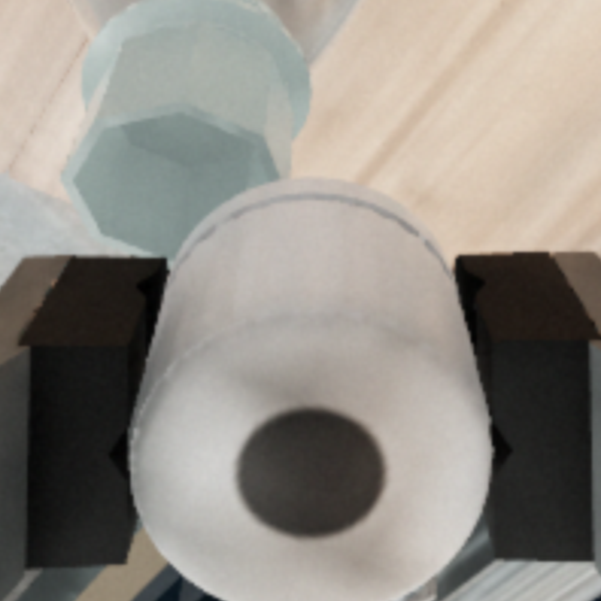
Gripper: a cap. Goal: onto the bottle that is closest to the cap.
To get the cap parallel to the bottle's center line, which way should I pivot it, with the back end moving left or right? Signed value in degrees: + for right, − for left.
1

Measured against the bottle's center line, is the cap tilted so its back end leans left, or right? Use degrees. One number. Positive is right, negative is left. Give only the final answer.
-1

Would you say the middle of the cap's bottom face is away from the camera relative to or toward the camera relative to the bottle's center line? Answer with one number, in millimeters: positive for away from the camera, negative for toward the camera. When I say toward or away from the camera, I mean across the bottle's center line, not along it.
5.5

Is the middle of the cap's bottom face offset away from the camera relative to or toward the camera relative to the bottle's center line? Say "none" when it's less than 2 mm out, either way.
away

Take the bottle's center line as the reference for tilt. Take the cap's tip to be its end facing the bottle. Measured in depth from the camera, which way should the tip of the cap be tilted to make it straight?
Toward the camera

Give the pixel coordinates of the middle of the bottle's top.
(175, 191)

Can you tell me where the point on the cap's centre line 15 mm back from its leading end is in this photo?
(310, 445)

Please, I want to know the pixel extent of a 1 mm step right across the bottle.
8.7

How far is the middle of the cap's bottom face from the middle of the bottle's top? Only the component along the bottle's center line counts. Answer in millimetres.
8.6 mm

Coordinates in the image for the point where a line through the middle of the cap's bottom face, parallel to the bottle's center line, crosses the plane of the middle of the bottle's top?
(312, 237)

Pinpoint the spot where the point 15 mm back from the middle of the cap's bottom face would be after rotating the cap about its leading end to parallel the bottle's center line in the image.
(309, 475)
